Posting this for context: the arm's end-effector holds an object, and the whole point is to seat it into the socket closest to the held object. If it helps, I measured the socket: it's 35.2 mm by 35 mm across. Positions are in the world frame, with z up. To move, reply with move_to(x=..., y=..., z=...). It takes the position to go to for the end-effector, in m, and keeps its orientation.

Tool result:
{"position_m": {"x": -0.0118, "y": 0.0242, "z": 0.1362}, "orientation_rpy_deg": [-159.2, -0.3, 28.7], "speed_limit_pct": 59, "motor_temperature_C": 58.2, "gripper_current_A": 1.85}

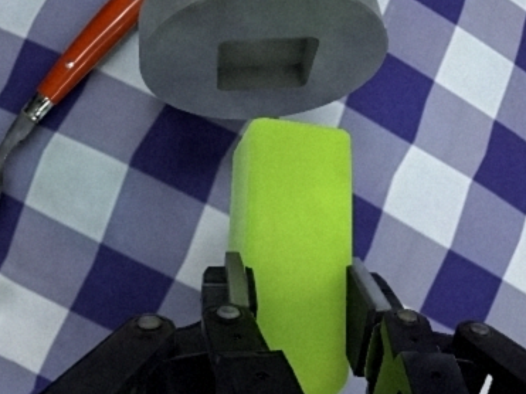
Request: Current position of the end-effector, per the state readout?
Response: {"x": -0.0118, "y": 0.0242, "z": 0.1362}
